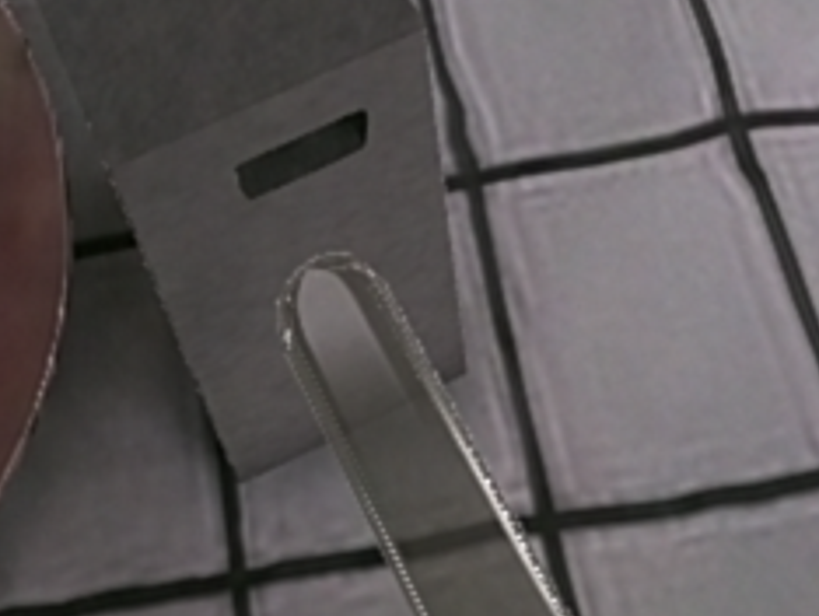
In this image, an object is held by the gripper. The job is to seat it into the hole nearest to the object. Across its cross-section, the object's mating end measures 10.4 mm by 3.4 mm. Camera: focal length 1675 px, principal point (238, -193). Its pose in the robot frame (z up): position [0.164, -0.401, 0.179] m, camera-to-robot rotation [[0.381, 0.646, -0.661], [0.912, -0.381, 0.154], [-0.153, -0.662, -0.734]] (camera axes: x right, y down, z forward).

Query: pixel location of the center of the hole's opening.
(303, 156)
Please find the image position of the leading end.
(310, 268)
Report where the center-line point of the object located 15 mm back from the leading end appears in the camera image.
(389, 417)
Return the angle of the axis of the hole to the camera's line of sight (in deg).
60 deg
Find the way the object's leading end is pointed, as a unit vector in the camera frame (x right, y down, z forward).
[-0.40, -0.62, 0.67]
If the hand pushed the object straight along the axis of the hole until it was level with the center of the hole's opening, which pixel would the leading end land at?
(243, 131)
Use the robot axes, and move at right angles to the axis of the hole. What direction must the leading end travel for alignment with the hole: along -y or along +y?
+y
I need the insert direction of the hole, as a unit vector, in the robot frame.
[-1.00, 0.00, 0.00]
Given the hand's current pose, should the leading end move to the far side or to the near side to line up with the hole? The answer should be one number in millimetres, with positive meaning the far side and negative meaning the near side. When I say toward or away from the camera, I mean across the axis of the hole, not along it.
+9.1
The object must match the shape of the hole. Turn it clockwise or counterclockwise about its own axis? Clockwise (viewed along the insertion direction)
clockwise
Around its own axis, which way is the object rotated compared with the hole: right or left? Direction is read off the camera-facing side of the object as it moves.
left
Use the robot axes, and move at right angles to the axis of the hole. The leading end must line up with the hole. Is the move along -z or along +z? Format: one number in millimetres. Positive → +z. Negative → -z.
-8.6
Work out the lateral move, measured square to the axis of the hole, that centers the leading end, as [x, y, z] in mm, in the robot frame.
[0.0, 5.0, -8.6]
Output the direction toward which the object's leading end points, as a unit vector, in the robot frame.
[-1.00, -0.02, -0.02]
